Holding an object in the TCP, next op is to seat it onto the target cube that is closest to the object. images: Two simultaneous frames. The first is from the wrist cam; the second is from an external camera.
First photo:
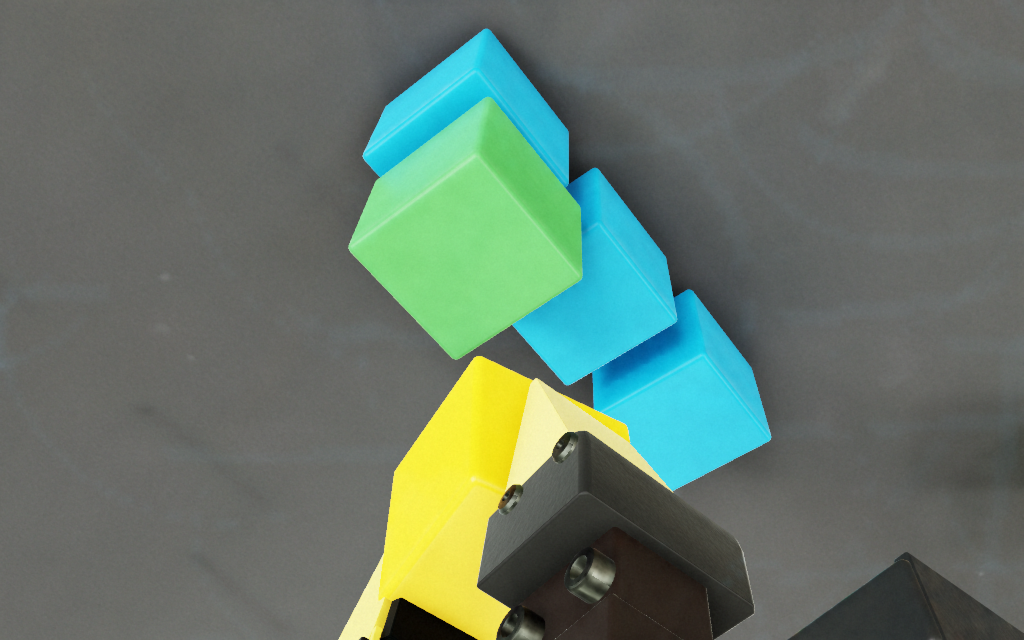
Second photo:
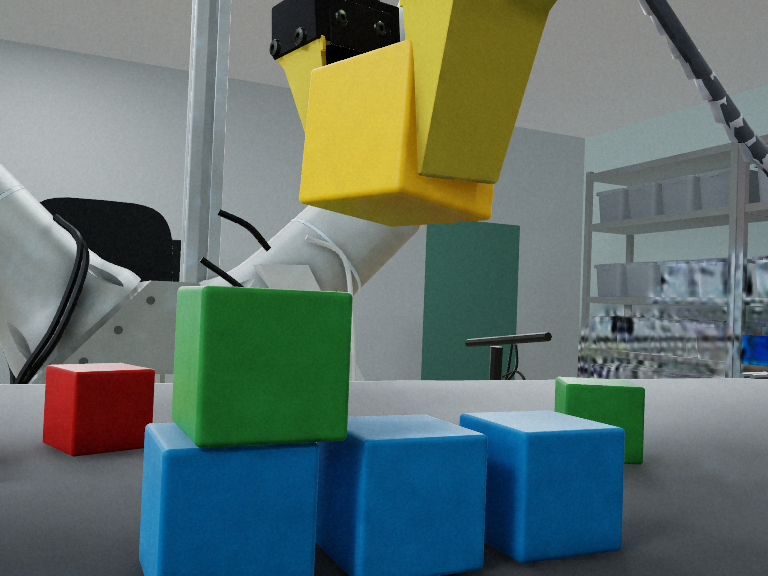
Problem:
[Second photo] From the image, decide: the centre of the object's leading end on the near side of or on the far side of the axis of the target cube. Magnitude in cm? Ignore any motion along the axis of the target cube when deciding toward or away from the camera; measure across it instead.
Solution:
1.29 cm to the near side

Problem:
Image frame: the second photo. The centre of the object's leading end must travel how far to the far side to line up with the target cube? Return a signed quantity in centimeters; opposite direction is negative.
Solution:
1.29

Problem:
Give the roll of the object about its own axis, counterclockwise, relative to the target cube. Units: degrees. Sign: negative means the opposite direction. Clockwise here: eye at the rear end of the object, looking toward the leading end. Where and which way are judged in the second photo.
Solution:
22

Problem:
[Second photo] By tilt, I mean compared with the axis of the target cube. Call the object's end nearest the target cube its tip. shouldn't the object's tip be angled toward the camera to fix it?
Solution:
no

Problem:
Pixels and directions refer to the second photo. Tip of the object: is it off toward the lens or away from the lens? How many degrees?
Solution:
Toward the lens, 3°

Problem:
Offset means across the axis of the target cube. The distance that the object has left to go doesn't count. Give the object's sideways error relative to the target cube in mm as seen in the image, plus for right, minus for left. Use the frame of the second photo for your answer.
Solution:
-2.8 mm

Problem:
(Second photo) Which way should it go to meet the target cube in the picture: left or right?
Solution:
Right

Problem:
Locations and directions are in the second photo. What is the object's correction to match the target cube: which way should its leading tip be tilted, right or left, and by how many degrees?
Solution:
Right, 3 degrees

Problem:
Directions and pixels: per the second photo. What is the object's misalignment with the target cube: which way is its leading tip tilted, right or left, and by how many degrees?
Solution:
Left, 3 degrees
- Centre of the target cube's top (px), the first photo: (582, 309)
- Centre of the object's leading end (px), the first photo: (509, 447)
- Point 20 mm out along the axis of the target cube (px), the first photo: (583, 361)
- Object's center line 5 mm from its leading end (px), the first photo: (509, 467)
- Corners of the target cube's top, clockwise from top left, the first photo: (483, 295), (599, 219), (680, 322), (566, 389)
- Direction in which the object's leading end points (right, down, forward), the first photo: [-0.01, -0.55, 0.84]
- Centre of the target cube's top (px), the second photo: (399, 425)
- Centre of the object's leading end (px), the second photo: (395, 212)
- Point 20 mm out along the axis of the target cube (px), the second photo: (402, 338)
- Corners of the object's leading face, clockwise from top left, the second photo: (296, 203), (399, 191), (493, 221), (391, 227)
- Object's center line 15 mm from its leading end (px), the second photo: (400, 143)
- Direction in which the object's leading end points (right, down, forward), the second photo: [-0.09, 0.99, -0.08]
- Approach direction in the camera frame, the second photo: [-0.04, 1.00, -0.03]
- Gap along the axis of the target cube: 4.77 cm
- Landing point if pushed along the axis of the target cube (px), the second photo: (386, 435)
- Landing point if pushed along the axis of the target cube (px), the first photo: (520, 307)

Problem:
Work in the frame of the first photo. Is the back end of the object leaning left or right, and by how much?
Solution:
Right, 3°

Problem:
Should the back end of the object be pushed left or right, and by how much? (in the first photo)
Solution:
Left, 3°
